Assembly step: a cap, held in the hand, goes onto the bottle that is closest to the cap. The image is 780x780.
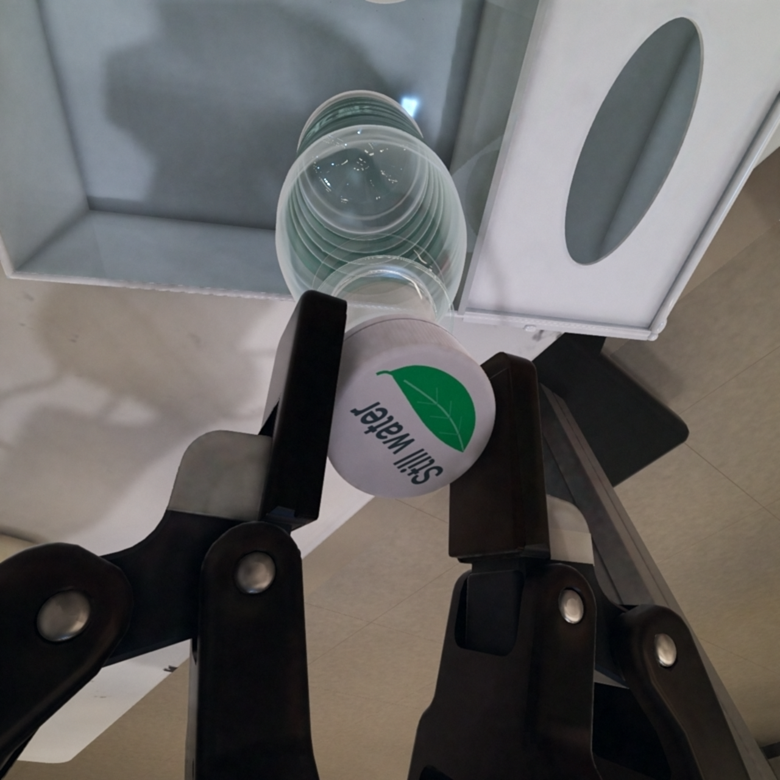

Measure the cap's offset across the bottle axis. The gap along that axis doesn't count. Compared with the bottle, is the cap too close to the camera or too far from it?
Too far

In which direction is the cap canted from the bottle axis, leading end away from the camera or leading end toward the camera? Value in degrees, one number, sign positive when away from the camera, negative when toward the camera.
11.2

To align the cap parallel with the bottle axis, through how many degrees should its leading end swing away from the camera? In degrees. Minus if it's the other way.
-11.2

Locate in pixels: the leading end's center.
(393, 391)

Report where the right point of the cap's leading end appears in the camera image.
(468, 374)

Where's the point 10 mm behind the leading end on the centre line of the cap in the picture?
(406, 414)

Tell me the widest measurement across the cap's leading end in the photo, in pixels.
161 px

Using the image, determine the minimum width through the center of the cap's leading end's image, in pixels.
139 px

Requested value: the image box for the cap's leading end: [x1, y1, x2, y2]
[312, 313, 468, 458]

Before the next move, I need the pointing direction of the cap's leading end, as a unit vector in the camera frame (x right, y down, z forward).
[-0.23, -0.44, 0.87]

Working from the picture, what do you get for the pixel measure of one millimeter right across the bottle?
4.7

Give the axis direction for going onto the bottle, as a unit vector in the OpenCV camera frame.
[-0.08, -0.63, 0.78]

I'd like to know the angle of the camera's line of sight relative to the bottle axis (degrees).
36.1 degrees

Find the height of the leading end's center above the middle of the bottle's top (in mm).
7 mm

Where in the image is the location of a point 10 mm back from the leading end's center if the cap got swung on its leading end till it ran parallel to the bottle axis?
(397, 424)

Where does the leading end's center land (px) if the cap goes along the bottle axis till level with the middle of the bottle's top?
(390, 371)

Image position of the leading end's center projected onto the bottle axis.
(389, 385)

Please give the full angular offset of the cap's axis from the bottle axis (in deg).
15.2 degrees
